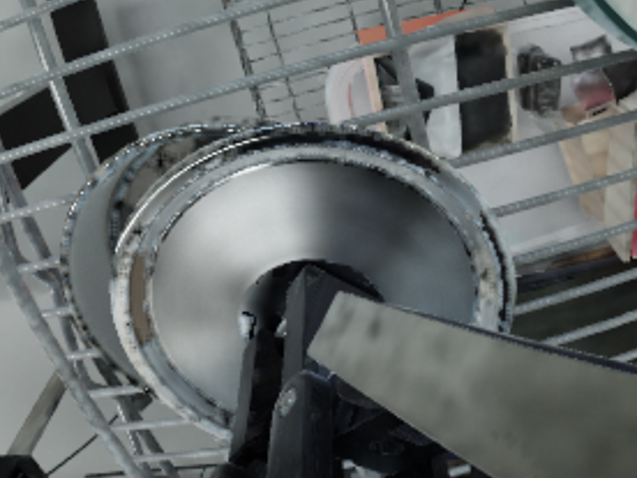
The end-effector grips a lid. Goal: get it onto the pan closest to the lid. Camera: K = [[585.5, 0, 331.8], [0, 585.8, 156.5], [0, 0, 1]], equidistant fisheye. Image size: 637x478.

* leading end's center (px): (313, 313)
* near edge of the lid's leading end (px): (344, 149)
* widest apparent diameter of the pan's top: 354 px
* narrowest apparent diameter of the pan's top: 292 px
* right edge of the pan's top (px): (404, 323)
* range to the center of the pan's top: 16.1 cm
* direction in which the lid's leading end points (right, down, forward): [-0.03, -0.35, 0.94]
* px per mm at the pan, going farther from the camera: 3.0
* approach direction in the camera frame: [-0.02, -0.34, 0.94]
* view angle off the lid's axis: 36°
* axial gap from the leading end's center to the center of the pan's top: 15.1 mm
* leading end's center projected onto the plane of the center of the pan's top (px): (313, 280)
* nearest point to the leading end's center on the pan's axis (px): (219, 332)

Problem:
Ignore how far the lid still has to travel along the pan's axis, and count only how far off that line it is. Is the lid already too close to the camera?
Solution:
Yes

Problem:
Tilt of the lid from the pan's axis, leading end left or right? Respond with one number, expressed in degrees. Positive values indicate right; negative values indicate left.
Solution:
-1

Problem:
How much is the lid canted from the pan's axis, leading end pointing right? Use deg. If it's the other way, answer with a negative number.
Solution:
-1

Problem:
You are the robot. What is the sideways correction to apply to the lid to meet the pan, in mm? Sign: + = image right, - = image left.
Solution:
-22.3 mm

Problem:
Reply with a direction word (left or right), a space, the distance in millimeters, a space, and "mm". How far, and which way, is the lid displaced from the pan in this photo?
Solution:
right 22.3 mm
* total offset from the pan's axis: 24.5 mm
